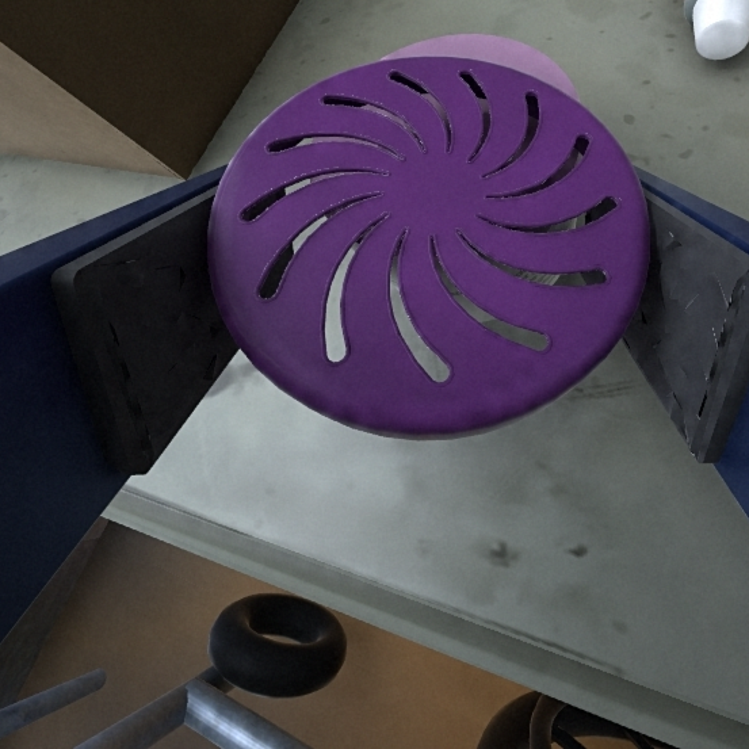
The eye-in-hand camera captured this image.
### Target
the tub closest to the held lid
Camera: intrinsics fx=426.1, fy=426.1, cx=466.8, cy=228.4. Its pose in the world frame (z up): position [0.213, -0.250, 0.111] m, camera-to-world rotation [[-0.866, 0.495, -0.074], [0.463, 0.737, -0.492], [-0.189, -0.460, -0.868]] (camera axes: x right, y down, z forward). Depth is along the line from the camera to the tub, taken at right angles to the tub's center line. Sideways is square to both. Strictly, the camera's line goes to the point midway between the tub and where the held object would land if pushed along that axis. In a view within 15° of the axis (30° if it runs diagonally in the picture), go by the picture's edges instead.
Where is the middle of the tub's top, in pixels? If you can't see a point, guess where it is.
(439, 129)
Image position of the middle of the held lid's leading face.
(436, 221)
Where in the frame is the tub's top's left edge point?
(309, 184)
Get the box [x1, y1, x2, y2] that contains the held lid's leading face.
[228, 86, 634, 439]
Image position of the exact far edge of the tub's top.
(401, 47)
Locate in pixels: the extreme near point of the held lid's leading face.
(514, 424)
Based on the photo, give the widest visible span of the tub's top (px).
282 px
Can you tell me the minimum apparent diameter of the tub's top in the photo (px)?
213 px
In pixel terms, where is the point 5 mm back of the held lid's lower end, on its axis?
(435, 203)
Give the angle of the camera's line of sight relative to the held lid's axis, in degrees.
32 degrees
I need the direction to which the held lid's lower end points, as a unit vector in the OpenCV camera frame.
[-0.04, 0.52, 0.86]
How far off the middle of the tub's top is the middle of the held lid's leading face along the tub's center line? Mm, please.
7.7 mm
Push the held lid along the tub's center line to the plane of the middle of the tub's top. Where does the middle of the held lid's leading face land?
(447, 242)
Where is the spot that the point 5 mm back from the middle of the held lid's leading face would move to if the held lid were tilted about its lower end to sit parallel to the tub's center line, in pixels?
(427, 205)
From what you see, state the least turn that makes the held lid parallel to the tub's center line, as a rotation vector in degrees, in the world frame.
[3, 13, 0]
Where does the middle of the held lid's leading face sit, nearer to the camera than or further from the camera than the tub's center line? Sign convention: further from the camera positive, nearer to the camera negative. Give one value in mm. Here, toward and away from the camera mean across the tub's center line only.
-24.9
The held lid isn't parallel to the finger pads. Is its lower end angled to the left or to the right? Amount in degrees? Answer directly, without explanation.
0 degrees
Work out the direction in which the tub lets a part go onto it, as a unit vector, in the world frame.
[0.00, 0.00, -1.00]
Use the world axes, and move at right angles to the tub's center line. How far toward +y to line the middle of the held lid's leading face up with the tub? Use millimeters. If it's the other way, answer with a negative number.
-23.7
